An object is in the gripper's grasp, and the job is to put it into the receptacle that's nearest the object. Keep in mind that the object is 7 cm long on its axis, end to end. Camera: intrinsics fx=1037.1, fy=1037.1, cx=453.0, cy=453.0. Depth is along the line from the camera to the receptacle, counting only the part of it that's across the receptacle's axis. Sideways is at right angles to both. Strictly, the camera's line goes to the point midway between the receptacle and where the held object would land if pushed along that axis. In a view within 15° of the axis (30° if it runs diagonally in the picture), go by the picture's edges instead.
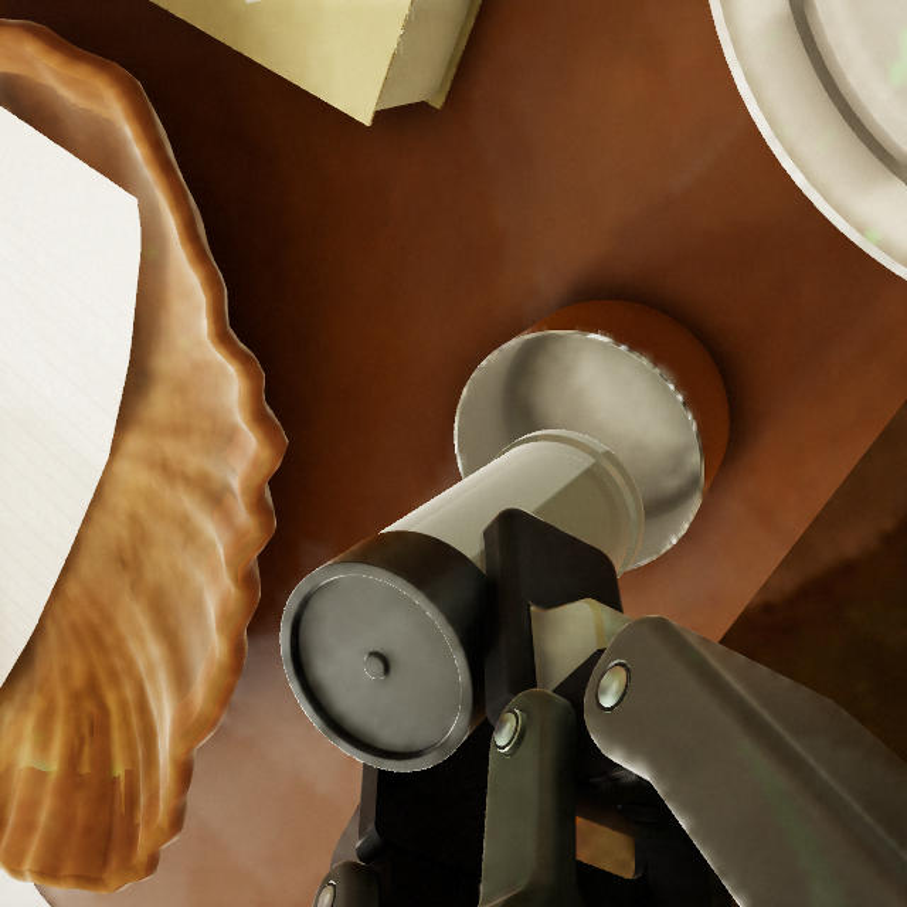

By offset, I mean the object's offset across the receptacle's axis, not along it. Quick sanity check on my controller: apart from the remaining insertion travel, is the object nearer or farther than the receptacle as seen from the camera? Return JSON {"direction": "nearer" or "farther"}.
{"direction": "farther"}
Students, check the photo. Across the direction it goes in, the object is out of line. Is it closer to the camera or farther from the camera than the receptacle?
Farther
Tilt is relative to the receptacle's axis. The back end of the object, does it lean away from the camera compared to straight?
No
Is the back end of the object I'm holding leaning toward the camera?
Yes.
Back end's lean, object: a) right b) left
b
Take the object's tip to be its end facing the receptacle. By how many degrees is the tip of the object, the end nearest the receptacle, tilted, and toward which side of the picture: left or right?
5.4° to the right
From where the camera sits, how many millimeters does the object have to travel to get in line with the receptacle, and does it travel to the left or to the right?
6 mm, to the left
